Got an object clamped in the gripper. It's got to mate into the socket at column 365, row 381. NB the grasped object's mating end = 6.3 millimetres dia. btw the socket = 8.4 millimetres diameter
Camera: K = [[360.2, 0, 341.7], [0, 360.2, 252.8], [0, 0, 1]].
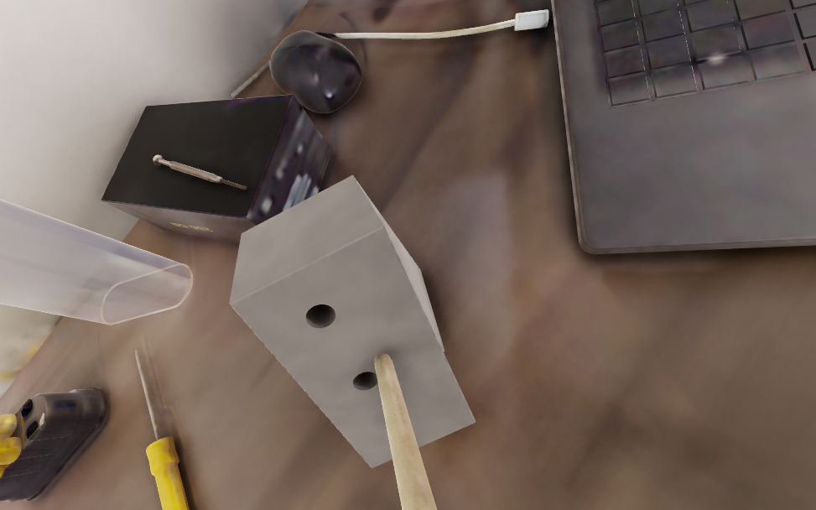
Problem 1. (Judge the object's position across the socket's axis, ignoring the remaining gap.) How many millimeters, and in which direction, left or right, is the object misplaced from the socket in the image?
7.1 mm, right

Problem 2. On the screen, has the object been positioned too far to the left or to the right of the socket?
It has been positioned too far to the right.

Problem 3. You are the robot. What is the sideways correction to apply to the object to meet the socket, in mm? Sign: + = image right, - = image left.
-7.1 mm

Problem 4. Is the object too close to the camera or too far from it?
Too close

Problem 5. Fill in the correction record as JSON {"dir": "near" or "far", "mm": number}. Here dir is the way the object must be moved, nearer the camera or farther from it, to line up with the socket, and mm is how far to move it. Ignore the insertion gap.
{"dir": "far", "mm": 8.9}

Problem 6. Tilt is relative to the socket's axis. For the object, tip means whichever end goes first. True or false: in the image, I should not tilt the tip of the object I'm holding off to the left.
False

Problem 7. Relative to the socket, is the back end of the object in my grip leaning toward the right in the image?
No
